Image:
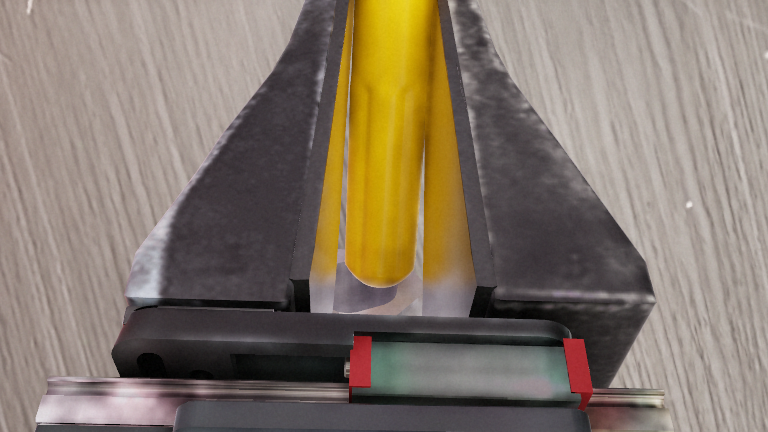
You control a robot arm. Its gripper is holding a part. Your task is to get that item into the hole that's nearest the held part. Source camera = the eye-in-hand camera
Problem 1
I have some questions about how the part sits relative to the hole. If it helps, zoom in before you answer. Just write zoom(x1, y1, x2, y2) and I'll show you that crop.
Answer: zoom(210, 12, 630, 432)
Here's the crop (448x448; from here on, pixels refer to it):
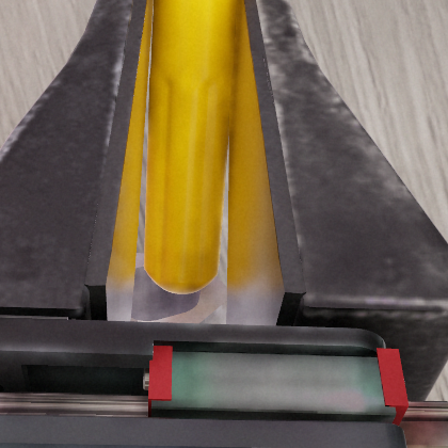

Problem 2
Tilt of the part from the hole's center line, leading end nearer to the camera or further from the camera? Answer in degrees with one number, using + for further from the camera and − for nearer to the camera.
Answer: -4

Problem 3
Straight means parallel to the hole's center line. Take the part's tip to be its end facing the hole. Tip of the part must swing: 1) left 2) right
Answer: 2

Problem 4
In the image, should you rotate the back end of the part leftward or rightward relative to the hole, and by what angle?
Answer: Leftward, 4°

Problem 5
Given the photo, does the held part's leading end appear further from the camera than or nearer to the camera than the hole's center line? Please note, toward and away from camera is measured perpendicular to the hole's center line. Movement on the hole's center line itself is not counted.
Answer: nearer

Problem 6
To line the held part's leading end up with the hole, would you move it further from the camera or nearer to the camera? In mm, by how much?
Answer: 4 mm further
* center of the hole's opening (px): [153, 290]
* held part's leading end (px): [180, 288]
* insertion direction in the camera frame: [0.02, 0.87, 0.49]
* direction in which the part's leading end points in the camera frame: [-0.05, 0.90, 0.43]
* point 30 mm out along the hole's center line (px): [147, 169]
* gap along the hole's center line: 3 mm
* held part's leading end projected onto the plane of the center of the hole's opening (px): [181, 298]
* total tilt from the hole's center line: 5°
